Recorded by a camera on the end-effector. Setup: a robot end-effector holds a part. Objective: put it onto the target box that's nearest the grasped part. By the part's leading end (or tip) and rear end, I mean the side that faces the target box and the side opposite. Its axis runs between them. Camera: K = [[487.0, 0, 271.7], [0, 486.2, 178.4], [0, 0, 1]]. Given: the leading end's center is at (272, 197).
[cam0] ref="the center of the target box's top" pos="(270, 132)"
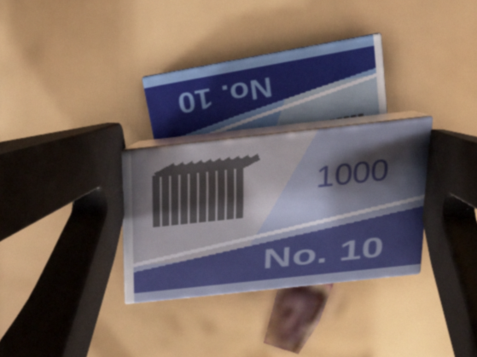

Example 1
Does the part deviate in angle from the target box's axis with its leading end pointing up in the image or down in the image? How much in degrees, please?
1 degree down
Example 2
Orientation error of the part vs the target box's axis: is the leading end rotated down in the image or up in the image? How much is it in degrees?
1 degree down
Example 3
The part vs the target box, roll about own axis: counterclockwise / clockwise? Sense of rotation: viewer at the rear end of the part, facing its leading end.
clockwise
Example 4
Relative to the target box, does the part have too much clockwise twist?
Yes.
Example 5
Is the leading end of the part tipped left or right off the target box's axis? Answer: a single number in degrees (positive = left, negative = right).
1
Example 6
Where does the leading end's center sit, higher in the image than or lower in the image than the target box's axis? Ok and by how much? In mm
14.3 mm lower
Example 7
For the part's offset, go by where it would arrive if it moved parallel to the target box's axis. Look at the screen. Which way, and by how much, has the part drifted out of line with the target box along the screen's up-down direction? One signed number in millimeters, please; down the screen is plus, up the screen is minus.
+14.3 mm
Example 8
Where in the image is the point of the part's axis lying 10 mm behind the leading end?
(272, 210)
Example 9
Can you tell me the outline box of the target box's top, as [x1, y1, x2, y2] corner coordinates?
[135, 31, 399, 223]
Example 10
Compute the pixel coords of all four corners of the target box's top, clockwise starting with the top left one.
(135, 76), (381, 31), (399, 185), (170, 223)
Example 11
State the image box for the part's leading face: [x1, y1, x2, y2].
[137, 110, 412, 279]
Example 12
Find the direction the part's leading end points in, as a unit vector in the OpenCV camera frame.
[-0.01, -0.21, 0.98]
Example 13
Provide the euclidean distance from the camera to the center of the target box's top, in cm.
11.0 cm
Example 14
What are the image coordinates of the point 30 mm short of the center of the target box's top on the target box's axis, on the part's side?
(269, 157)
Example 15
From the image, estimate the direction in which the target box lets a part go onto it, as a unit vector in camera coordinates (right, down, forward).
[0.01, -0.23, 0.97]
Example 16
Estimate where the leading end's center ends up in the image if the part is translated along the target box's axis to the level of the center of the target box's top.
(272, 193)
